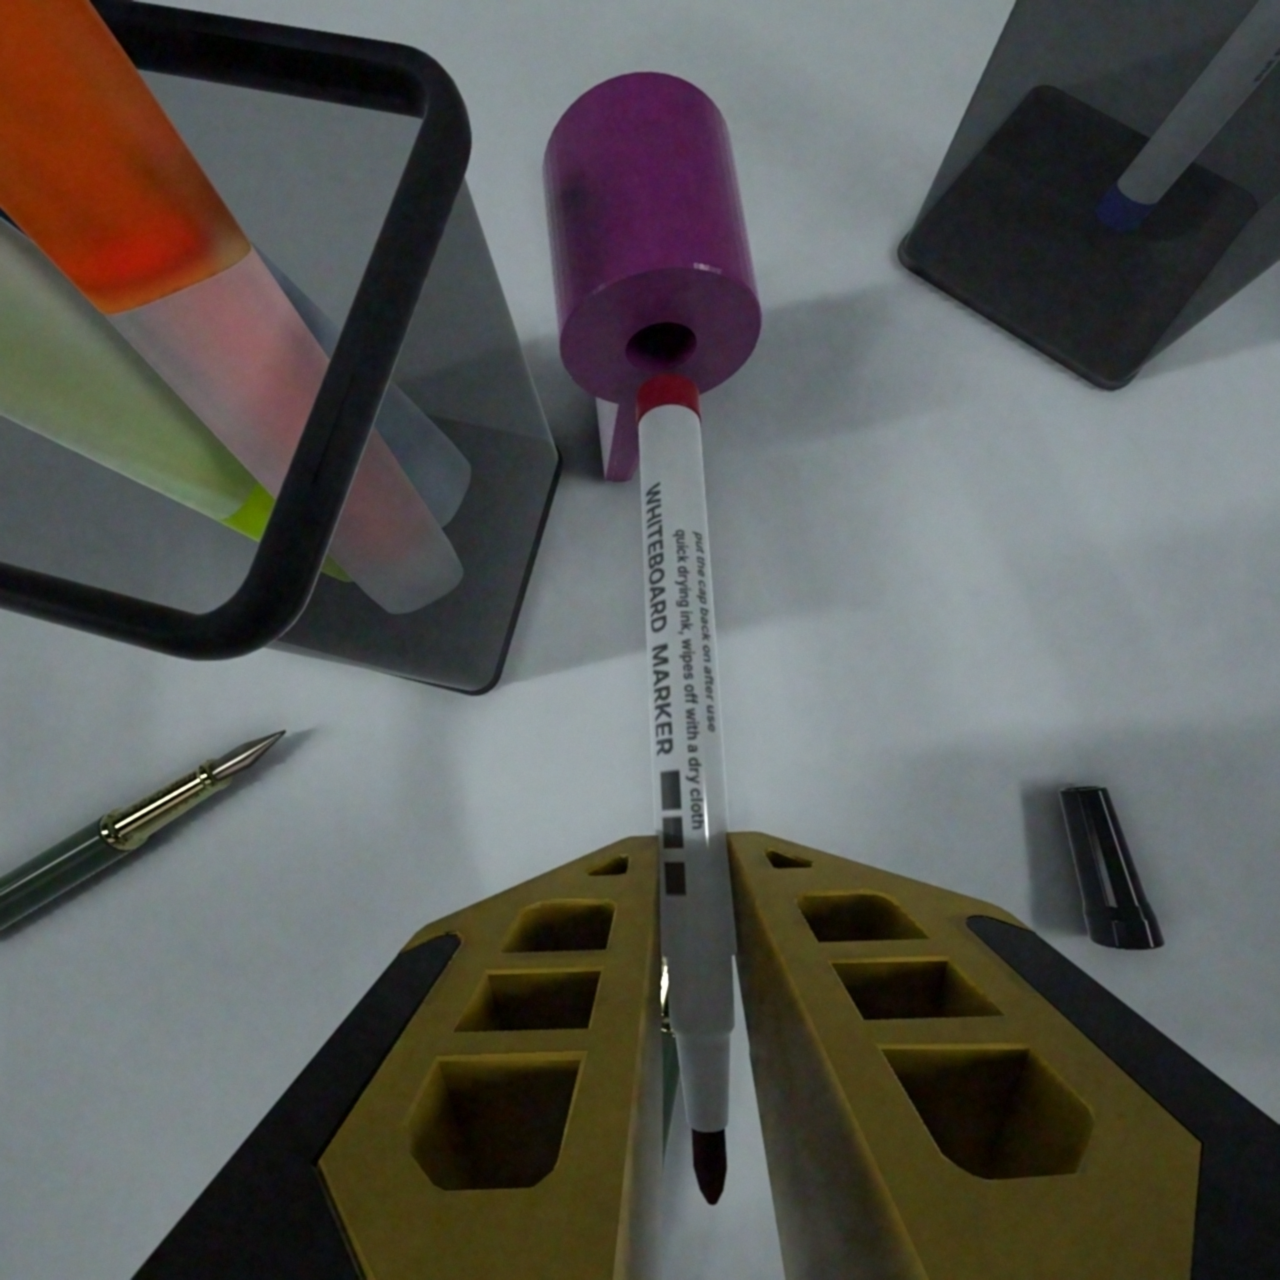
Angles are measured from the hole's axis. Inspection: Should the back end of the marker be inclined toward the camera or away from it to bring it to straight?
The back end should be inclined 10° away from the camera.

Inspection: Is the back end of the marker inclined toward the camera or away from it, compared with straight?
The back end is inclined 10° toward the camera.

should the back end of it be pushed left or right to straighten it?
right

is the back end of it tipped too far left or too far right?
left

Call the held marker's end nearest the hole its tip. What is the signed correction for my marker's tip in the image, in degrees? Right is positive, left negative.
-4°

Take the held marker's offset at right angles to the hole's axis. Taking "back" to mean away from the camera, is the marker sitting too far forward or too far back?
too far back

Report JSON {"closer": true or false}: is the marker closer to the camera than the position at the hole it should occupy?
{"closer": false}
